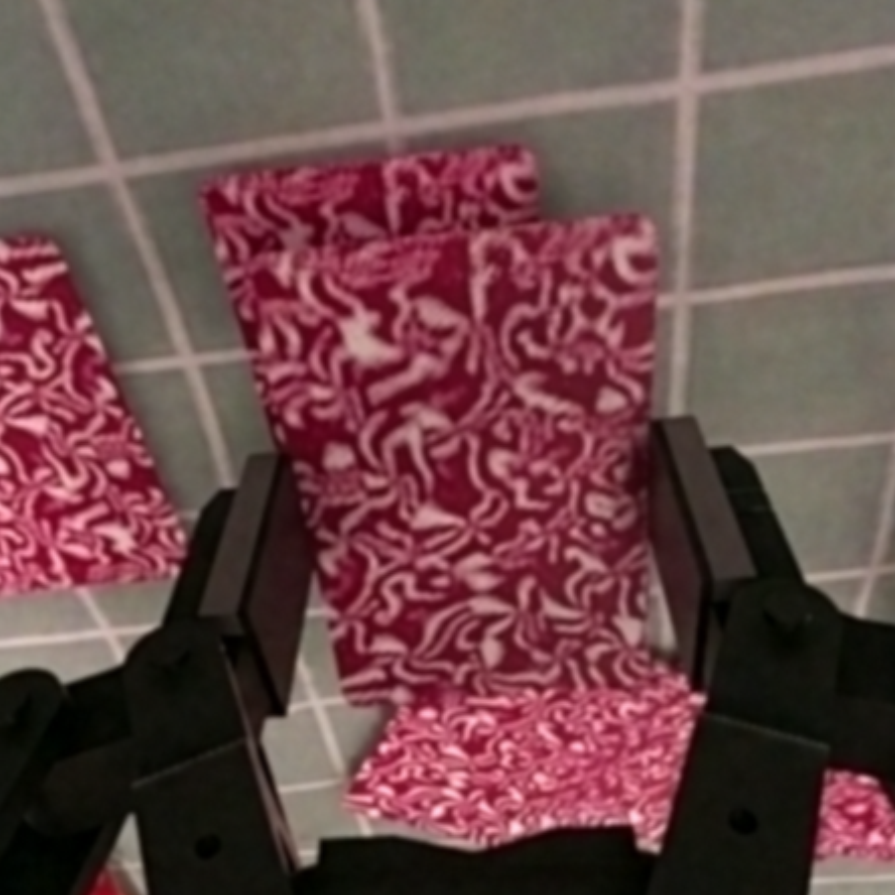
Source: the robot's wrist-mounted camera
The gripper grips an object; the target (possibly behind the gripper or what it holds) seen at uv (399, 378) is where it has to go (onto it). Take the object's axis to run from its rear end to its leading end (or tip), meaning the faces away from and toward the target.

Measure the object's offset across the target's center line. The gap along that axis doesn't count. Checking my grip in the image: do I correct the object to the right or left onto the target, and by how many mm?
Left, 13.5 mm
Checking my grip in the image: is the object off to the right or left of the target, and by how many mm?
Right, 13.5 mm
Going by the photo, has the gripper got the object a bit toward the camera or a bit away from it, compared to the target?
A bit toward the camera, 2.1 mm.
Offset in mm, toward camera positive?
2.1 mm
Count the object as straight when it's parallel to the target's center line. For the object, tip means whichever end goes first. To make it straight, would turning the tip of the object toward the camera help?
Yes
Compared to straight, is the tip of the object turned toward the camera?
No
